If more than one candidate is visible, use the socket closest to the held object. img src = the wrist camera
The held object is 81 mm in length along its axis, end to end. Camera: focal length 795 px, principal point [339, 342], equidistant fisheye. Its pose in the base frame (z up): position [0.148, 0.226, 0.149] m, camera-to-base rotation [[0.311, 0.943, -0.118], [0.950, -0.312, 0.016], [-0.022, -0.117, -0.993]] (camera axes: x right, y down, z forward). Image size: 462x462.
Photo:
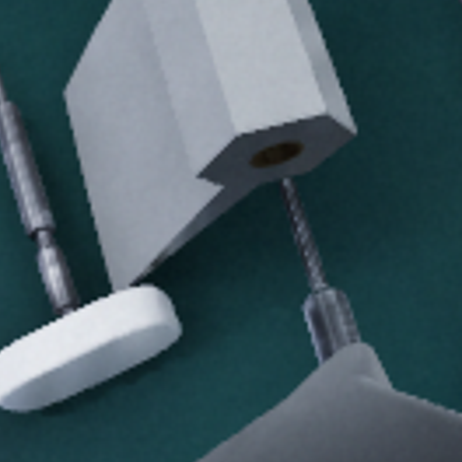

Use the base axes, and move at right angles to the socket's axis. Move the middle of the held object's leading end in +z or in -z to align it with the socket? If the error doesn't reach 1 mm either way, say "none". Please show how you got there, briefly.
Move right ≈ 0.0 mm, along [0.00, 1.00, 0.02]
Move away from the camera ≈ -3.5 mm, along [0.00, 0.02, -1.00]
z: 0.0 × 0.02 + -3.5 × -1.0 = 3.5 mm
Answer: +z

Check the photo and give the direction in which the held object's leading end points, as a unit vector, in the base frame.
[-0.98, 0.01, -0.20]

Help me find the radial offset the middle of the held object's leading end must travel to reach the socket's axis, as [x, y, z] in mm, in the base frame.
[0.0, 0.0, 3.5]

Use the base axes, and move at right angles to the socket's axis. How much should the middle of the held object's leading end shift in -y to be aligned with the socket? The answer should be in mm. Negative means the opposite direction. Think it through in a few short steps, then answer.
Move right ≈ 0.0 mm, along [0.00, 1.00, 0.02]
Move away from the camera ≈ -3.5 mm, along [0.00, 0.02, -1.00]
y: 0.0 × 1.0 + -3.5 × 0.02 = -0.1 mm
Answer: 0.1

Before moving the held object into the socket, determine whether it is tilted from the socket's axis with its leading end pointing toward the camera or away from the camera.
away
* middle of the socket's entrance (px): [277, 154]
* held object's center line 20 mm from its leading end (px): [325, 306]
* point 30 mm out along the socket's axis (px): [345, 361]
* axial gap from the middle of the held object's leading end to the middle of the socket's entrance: 2.8 mm
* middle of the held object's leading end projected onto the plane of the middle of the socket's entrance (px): [279, 163]
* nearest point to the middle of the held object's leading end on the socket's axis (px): [282, 172]
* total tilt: 12°
